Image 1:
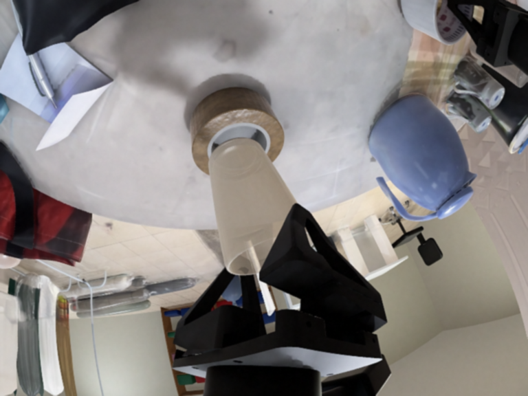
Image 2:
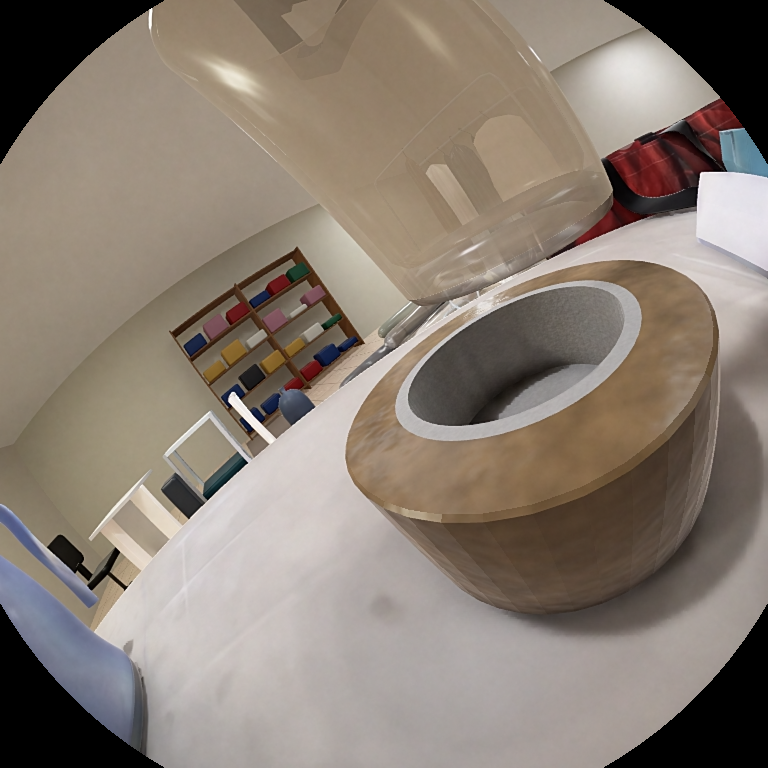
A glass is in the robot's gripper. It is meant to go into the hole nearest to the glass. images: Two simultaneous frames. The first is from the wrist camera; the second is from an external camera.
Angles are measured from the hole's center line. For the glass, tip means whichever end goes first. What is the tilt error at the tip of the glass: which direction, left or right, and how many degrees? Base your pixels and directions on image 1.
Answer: Left, 3.5°
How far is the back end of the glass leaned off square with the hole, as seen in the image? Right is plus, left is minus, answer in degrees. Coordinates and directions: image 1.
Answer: 3.5°
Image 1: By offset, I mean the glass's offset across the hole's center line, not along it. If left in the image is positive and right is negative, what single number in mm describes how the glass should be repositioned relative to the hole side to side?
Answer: -6.1 mm
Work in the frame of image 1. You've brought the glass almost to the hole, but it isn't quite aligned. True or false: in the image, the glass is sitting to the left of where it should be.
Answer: True
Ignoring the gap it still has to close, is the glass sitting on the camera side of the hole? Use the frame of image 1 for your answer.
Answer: Yes
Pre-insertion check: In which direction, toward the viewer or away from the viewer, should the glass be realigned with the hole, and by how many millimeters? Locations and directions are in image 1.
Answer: Away from the viewer, 9.1 mm
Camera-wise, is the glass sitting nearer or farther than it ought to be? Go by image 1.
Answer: nearer
